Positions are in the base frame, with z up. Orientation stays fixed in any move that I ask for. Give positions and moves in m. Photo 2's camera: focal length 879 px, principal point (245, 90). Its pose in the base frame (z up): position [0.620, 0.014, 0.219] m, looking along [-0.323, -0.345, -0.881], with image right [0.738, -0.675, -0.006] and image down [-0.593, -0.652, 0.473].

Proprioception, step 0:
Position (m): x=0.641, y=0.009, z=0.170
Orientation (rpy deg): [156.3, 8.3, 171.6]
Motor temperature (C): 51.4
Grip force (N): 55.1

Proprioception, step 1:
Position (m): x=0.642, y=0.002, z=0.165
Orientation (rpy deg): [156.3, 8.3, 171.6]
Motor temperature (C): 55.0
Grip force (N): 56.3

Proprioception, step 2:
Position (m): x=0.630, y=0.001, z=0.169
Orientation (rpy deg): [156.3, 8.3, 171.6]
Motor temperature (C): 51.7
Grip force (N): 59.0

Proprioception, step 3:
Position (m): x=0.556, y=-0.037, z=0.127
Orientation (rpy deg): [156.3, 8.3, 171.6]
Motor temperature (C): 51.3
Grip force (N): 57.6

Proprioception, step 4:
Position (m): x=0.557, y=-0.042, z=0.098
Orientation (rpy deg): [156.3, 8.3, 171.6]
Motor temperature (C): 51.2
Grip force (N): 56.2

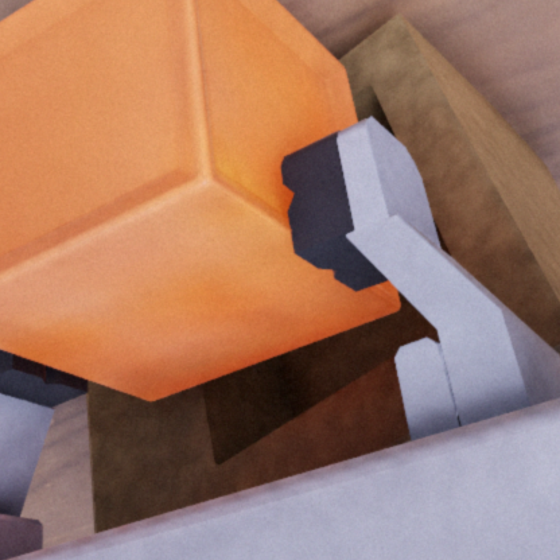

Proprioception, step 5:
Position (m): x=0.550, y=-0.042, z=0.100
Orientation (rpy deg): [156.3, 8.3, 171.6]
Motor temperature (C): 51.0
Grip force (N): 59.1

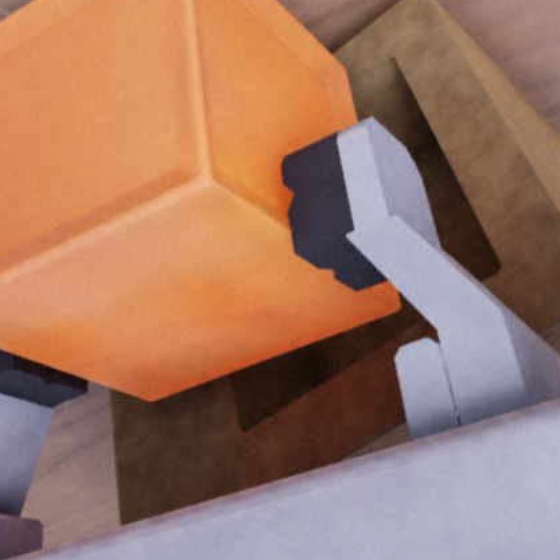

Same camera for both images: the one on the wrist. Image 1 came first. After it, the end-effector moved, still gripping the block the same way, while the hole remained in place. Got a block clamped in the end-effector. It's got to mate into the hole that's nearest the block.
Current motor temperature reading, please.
51.0 C

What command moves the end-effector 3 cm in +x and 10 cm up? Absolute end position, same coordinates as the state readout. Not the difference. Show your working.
Now at x=0.550, y=-0.042, z=0.100
Move by x=0.030, y=0.000, z=0.100
x: 0.550 + 0.030 = 0.580
y: -0.042 + 0.000 = -0.042
z: 0.100 + 0.100 = 0.200
So: x=0.580, y=-0.042, z=0.200

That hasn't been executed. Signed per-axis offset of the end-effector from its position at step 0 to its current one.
x=-0.091, y=-0.051, z=-0.070
